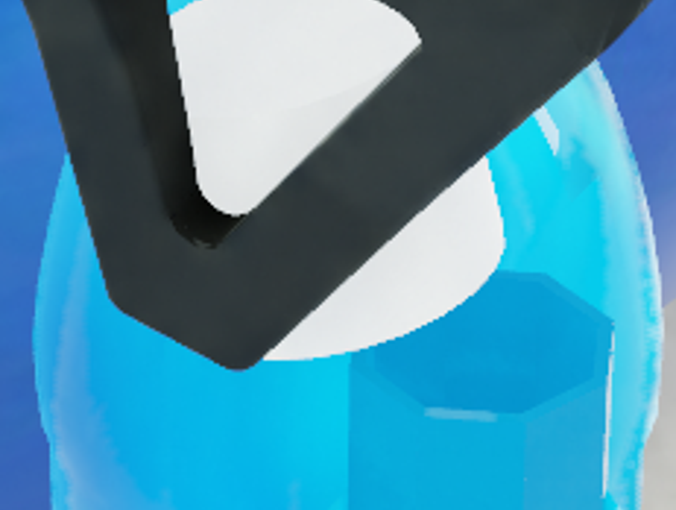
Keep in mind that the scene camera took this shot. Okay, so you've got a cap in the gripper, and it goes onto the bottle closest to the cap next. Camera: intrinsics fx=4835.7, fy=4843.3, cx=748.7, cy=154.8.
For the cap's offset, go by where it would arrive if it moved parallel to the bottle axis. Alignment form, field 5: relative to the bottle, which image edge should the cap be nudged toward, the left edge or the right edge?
Right edge
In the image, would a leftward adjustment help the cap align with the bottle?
No
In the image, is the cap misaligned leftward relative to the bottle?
Yes
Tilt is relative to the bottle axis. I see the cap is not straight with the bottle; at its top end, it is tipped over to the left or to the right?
It is tipped to the left.
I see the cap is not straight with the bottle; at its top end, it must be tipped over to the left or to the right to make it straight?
It must be tipped to the right.
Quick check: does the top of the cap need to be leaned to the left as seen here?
No.
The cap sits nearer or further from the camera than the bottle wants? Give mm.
Further, 1.6 mm.
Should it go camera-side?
Yes.
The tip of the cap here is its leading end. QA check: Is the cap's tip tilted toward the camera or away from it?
The tip is tilted 6° toward the camera.
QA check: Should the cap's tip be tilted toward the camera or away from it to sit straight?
The tip should be tilted 6° away from the camera.
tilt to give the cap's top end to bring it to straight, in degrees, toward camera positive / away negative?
+6°
